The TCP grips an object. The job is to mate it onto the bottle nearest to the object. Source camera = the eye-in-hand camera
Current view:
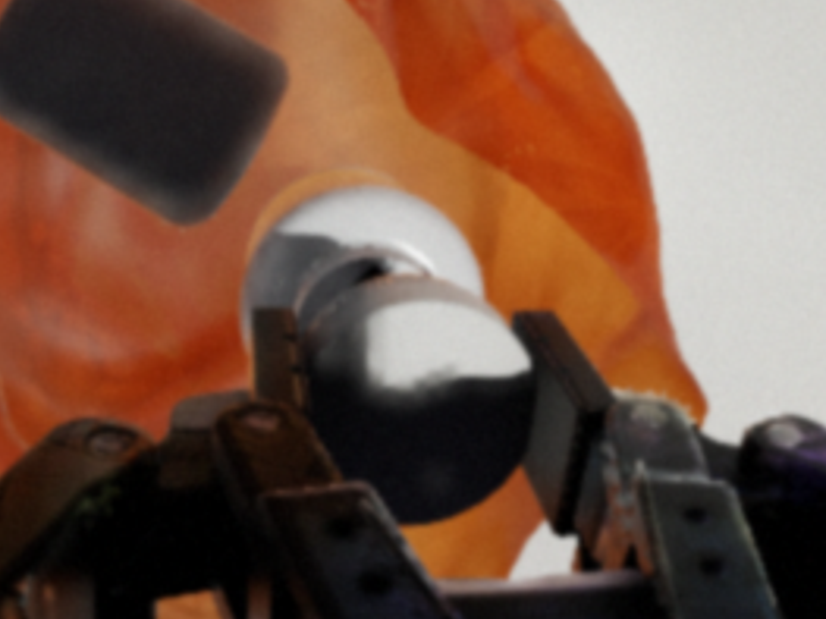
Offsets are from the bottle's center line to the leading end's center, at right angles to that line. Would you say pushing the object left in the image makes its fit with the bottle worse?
No

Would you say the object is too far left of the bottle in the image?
No

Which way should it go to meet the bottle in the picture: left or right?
Left

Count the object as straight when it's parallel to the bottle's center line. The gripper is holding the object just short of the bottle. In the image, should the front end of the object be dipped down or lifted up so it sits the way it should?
down

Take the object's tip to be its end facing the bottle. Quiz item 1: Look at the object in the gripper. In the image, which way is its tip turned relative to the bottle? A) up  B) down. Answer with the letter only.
A
